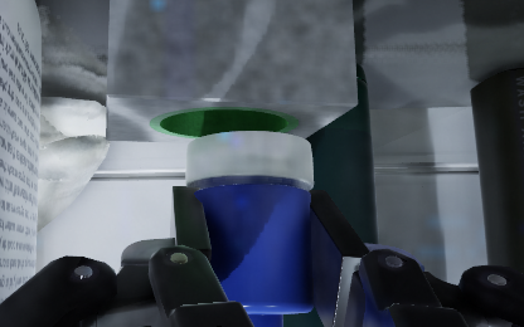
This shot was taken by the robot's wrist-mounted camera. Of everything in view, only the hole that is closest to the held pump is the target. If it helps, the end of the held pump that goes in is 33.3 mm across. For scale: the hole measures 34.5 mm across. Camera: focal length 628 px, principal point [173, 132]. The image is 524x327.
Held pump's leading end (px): [248, 147]
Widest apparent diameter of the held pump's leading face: 125 px
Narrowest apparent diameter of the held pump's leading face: 31 px
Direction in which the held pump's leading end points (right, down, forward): [0.01, -0.96, 0.28]
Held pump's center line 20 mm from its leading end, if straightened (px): [249, 223]

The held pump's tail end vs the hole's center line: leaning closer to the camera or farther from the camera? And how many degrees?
4 degrees closer

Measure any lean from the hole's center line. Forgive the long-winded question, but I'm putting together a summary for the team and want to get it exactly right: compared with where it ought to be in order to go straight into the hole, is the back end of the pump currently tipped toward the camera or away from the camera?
Toward
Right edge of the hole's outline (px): [288, 124]

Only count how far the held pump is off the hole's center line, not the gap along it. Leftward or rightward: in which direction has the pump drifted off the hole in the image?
Rightward

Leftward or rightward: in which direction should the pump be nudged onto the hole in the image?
Leftward
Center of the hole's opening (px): [223, 125]
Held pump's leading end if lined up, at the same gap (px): [223, 148]
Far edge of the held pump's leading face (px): [247, 162]
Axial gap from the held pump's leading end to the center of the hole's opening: 6 mm

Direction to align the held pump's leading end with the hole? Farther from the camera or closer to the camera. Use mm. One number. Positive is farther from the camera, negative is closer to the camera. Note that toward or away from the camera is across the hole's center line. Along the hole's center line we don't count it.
1
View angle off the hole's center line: 77 degrees
